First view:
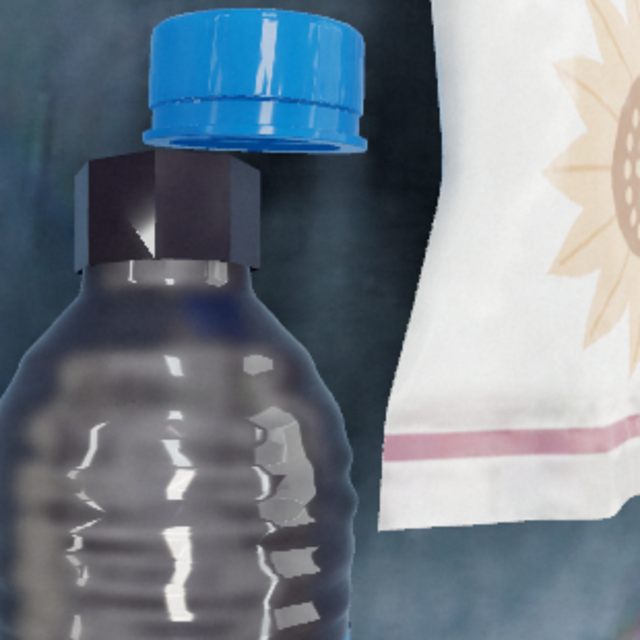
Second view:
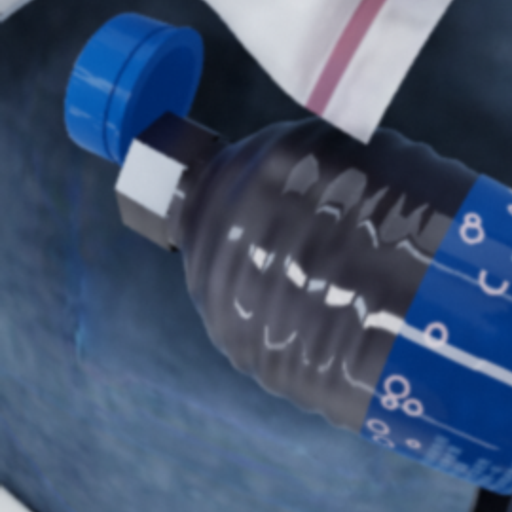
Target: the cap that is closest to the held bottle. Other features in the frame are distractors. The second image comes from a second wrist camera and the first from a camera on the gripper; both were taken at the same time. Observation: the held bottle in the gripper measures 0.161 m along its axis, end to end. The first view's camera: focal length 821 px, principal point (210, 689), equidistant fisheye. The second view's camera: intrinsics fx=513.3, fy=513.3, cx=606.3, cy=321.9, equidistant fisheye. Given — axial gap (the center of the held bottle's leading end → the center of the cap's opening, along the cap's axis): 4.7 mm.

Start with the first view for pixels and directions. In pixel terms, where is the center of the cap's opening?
(254, 144)
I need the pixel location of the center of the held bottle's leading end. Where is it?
(166, 171)
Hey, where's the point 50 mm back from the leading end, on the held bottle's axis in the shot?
(167, 508)
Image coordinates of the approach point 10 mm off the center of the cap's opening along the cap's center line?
(253, 208)
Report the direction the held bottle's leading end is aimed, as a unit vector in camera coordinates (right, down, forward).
[0.00, -0.92, -0.39]
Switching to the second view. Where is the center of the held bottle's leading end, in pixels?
(155, 169)
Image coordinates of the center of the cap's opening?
(163, 102)
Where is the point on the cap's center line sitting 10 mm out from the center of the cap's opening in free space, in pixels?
(198, 116)
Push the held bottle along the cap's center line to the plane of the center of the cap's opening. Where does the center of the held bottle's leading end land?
(139, 162)
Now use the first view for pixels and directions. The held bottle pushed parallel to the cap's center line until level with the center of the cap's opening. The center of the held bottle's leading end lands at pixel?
(166, 140)
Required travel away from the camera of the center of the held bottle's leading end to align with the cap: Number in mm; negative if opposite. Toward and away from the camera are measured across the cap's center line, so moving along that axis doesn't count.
+5
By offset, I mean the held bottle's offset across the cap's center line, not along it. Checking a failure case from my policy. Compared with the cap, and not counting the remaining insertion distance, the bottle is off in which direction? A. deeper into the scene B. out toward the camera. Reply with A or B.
B
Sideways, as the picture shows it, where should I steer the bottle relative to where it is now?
Further right
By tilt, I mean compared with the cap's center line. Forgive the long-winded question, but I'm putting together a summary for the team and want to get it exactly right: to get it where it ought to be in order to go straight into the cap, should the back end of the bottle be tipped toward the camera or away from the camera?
Away
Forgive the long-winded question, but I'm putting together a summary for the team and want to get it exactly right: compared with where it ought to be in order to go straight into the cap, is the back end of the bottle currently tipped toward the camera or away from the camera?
Toward
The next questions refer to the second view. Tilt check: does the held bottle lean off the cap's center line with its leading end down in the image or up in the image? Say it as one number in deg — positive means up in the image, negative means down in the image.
+3.4
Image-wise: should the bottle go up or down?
Up
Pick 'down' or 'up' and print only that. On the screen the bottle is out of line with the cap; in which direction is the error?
down
